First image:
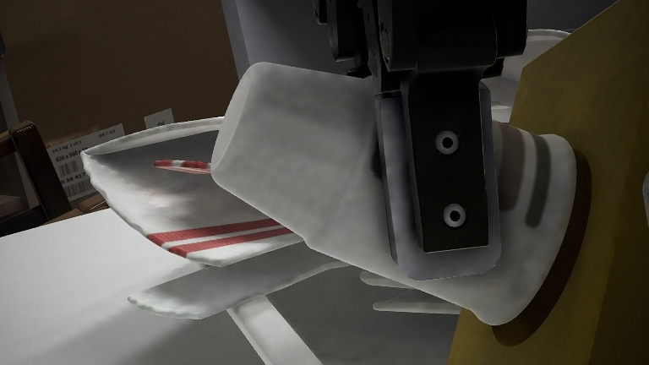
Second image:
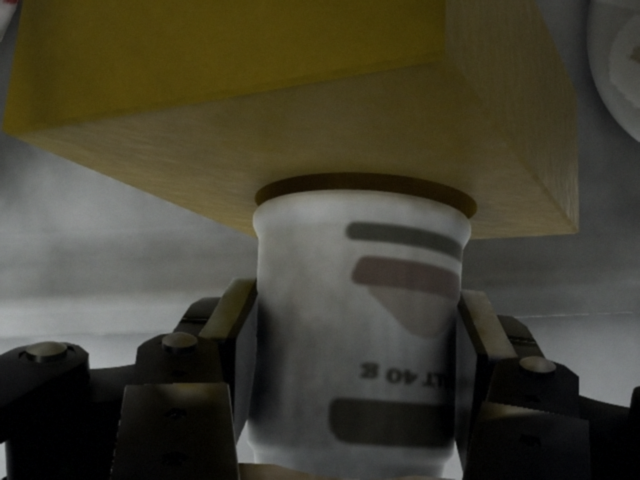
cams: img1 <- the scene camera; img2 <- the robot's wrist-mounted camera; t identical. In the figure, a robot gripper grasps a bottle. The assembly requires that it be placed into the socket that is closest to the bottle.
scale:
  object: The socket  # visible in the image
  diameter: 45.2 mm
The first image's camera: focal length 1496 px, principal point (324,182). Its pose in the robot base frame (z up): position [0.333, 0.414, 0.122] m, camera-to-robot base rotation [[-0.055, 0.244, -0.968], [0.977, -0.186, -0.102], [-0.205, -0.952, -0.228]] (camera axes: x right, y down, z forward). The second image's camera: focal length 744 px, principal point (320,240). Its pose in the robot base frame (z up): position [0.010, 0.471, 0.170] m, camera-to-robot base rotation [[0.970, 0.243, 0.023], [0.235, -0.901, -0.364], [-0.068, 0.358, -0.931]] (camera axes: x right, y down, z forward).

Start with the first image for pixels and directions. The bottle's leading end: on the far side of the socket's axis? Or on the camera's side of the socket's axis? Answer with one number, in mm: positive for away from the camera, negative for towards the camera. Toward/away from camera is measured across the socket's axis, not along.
0.3
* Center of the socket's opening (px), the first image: (538,247)
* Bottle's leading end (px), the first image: (527,231)
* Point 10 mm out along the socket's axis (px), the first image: (497,231)
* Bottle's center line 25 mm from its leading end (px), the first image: (423,192)
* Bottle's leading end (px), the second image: (361,220)
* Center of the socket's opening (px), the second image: (364,207)
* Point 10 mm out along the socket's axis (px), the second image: (362,254)
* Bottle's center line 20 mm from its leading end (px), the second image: (356,319)
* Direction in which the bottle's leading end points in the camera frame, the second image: [0.06, -0.97, 0.23]
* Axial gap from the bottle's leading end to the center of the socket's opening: 3.4 mm
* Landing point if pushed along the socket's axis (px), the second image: (362,204)
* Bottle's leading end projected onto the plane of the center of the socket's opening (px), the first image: (541,237)
